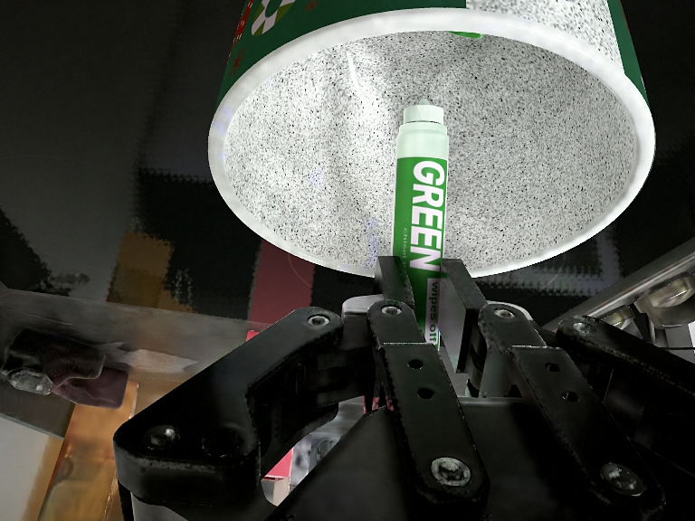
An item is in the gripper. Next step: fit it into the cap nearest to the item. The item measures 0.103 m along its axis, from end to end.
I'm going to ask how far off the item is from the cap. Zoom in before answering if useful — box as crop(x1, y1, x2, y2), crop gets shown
crop(210, 0, 550, 340)
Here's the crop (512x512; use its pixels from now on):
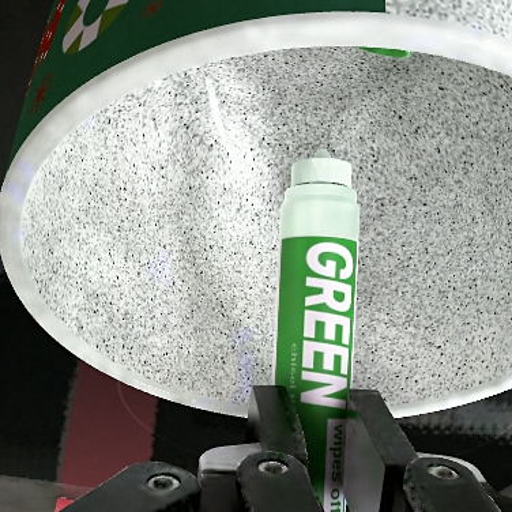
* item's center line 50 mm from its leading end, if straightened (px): (259, 357)

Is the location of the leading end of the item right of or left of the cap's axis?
left

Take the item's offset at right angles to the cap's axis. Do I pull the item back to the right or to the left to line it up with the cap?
right
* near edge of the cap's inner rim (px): (377, 39)
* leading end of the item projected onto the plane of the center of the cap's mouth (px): (355, 41)
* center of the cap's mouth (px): (375, 46)
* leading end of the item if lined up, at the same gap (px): (341, 154)
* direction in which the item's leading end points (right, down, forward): [0.04, -1.00, -0.03]
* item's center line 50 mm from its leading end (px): (311, 371)
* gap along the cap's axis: 23.2 mm

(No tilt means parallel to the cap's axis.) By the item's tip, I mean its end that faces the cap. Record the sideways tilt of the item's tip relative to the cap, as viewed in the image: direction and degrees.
Left, 14°
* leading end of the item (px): (322, 149)

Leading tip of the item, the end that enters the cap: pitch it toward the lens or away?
Toward the lens

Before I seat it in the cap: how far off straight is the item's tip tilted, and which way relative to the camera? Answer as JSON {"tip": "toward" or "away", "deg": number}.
{"tip": "away", "deg": 13}
